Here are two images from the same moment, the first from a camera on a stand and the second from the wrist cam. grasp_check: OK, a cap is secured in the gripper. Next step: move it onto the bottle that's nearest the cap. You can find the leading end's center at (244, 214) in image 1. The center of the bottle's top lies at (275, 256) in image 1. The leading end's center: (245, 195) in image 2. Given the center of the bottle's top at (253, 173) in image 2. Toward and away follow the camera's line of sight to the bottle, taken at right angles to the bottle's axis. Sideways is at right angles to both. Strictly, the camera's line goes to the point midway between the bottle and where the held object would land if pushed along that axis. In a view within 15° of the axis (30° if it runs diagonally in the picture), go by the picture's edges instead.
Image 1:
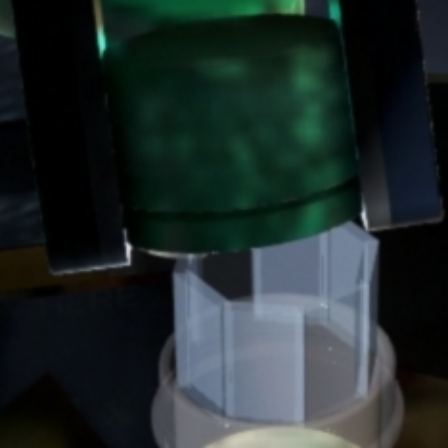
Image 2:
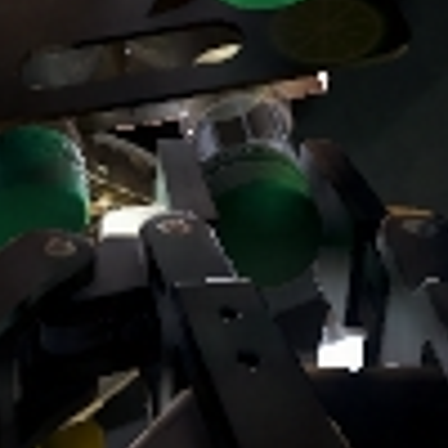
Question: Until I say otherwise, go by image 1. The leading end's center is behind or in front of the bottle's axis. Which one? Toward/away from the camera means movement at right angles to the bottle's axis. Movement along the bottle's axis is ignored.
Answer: in front
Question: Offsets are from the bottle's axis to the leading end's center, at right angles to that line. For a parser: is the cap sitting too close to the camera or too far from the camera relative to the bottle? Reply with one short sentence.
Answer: It is too close to the camera.
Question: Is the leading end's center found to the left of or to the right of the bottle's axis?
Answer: left
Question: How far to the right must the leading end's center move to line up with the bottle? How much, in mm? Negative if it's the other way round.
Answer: 3.0
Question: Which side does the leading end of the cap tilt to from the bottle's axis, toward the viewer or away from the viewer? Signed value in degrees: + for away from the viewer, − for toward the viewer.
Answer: -17
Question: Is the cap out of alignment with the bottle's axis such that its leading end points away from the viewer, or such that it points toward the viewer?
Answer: toward
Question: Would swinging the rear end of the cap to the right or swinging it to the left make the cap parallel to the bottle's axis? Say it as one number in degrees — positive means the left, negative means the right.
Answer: -6
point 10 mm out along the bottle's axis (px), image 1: (274, 171)
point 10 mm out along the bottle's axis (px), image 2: (264, 207)
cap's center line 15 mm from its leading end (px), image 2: (258, 234)
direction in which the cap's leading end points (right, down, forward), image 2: [0.02, -0.43, 0.90]
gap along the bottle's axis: 5.6 mm
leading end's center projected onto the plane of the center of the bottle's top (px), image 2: (238, 176)
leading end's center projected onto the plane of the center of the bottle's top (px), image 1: (245, 262)
